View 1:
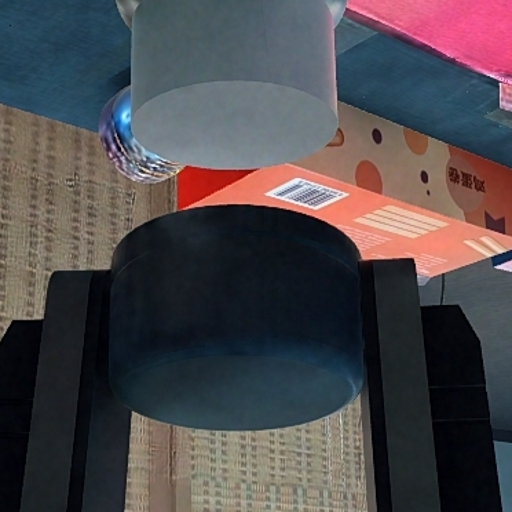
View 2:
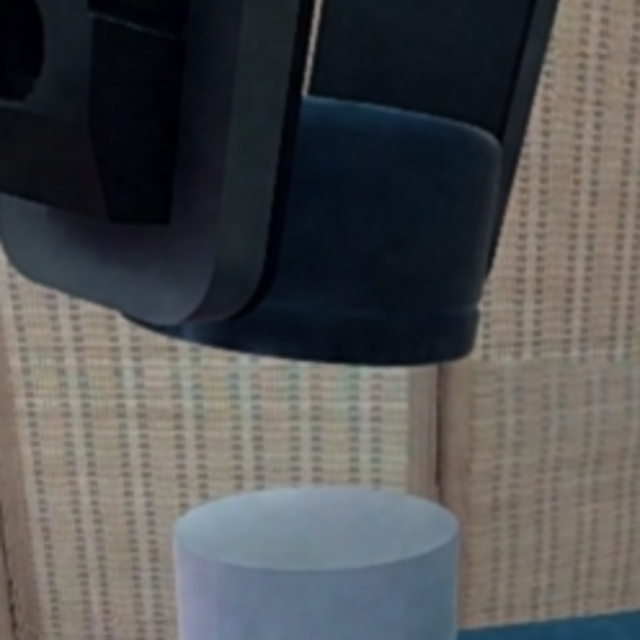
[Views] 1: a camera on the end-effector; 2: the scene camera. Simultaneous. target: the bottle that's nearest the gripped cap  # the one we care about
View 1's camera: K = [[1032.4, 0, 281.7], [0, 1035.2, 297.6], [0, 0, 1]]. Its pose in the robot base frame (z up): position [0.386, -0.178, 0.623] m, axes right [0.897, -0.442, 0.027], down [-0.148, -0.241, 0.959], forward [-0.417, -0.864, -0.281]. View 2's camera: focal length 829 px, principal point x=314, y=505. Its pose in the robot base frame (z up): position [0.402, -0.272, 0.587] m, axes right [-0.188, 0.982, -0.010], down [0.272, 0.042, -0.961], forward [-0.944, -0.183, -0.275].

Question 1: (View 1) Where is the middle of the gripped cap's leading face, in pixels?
x=237, y=264
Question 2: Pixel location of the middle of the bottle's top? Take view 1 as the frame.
x=234, y=130
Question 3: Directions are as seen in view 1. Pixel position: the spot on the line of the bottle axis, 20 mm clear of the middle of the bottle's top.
x=237, y=277
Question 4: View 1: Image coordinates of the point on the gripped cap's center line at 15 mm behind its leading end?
x=237, y=375
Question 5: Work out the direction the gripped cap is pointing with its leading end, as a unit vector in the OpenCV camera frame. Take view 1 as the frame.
[-0.02, -0.91, 0.42]
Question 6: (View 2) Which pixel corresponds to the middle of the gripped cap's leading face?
x=297, y=328
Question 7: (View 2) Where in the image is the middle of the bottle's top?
x=315, y=520
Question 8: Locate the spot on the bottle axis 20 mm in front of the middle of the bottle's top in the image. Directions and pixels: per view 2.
x=312, y=303
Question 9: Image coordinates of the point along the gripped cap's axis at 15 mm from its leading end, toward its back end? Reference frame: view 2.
x=316, y=149
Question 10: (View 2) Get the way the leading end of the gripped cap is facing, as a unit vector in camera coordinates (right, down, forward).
[-0.12, 0.93, 0.35]
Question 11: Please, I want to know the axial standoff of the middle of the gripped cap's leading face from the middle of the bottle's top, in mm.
17.8 mm
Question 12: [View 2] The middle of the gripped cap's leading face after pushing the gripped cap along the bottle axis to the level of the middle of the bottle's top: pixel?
x=300, y=516
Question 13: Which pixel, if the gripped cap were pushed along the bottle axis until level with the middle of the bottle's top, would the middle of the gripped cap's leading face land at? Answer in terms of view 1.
x=235, y=136
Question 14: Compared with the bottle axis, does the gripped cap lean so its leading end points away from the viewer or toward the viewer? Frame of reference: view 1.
away
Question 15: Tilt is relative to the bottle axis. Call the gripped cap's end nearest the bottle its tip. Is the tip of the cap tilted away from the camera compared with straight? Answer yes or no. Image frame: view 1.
yes
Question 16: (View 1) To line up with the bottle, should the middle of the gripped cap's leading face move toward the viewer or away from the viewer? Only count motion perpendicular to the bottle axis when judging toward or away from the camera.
toward
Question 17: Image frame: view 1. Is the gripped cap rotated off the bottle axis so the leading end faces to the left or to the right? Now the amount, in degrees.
right, 1°
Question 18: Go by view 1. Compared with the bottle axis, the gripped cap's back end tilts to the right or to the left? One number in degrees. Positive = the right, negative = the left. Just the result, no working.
-1
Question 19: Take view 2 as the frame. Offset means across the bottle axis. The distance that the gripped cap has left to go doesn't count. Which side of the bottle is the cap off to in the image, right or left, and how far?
Left, 1.4 mm
